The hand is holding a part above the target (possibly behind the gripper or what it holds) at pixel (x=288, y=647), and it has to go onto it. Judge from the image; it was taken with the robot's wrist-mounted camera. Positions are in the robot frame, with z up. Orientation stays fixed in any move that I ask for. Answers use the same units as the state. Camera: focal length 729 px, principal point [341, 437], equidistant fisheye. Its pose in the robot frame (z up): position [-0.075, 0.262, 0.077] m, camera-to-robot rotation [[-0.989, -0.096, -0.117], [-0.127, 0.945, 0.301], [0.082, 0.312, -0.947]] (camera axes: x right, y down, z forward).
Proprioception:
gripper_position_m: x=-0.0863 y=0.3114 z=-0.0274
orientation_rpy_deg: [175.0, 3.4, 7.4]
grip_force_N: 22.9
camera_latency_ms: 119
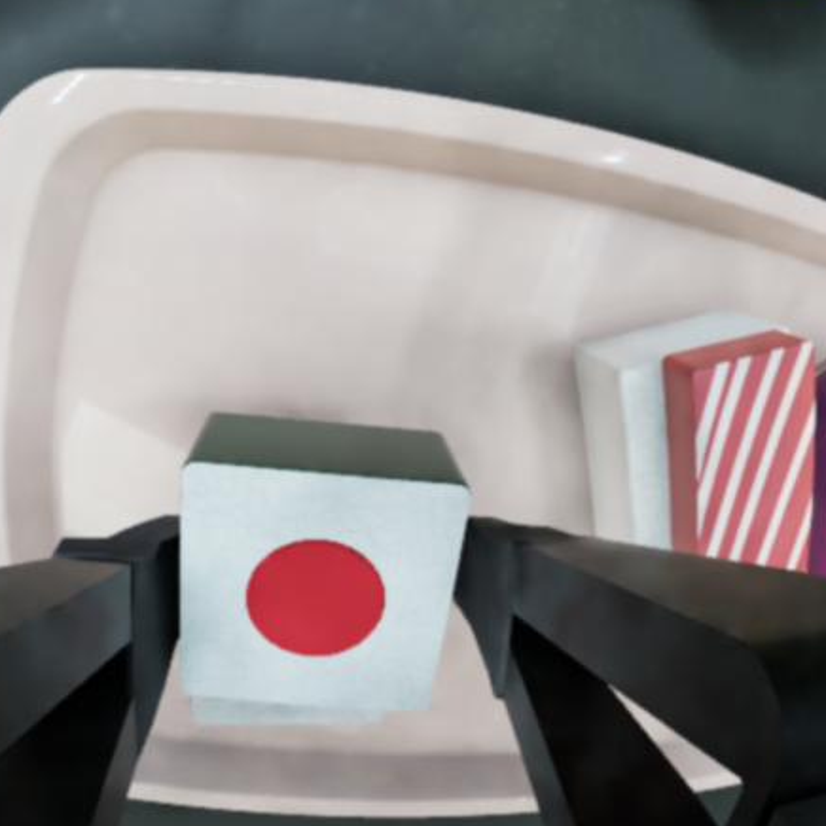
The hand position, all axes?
x=-0.0863 y=0.3114 z=-0.0274
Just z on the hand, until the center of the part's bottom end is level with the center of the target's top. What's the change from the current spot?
x=0.0000 y=0.0000 z=-0.0028
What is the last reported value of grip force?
22.9 N
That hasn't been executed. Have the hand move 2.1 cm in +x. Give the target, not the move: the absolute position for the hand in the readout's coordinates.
x=-0.0653 y=0.3114 z=-0.0274
